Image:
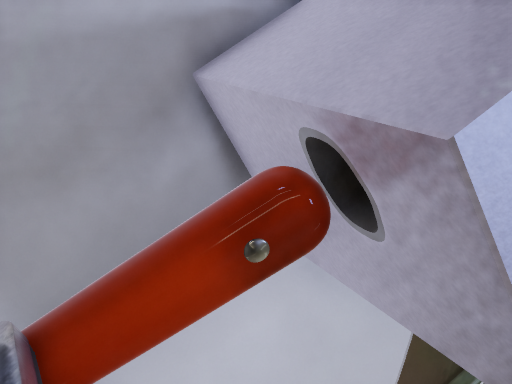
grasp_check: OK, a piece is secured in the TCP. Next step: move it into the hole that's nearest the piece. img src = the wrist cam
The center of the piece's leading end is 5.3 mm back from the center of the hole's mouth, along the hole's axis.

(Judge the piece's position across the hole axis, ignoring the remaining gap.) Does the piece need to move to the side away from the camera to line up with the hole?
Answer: Yes

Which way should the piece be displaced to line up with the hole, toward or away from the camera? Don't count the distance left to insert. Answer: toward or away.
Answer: away

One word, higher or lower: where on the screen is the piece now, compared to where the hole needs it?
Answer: higher

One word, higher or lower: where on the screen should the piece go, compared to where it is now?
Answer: lower
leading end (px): (322, 188)
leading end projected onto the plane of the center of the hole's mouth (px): (343, 172)

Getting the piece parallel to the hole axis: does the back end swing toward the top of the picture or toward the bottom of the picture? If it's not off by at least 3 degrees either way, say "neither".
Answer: down
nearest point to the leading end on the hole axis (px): (320, 200)

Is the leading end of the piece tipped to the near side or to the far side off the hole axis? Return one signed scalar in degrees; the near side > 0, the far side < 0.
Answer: +11

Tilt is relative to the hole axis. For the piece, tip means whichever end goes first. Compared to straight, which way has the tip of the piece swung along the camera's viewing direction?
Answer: Toward the camera
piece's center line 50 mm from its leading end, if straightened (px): (102, 354)
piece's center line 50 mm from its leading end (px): (99, 328)
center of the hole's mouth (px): (340, 185)
